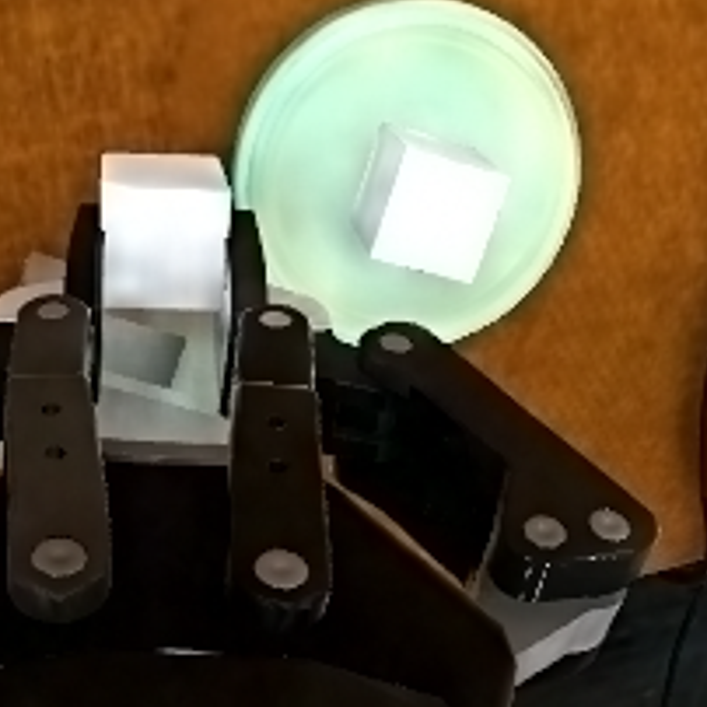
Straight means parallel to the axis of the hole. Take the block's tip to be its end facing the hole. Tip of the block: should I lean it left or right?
Left.
